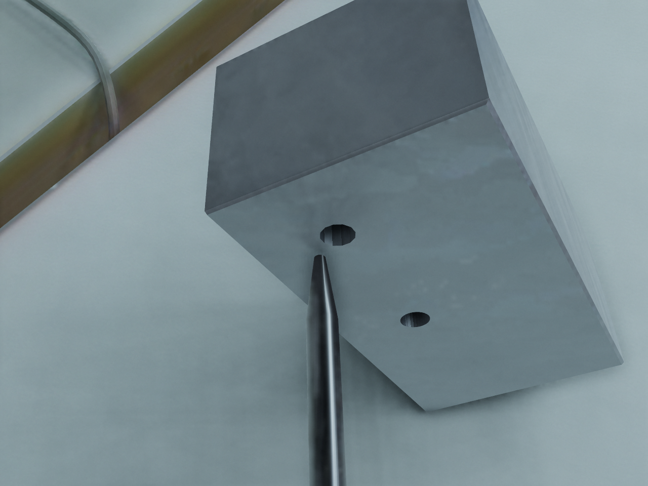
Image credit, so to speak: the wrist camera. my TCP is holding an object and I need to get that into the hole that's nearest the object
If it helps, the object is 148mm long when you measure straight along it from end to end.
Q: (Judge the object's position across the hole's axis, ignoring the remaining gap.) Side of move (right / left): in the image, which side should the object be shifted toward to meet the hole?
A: Right

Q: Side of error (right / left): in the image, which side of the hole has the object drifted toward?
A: Left

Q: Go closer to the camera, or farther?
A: Closer.

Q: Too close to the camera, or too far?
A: Too far.
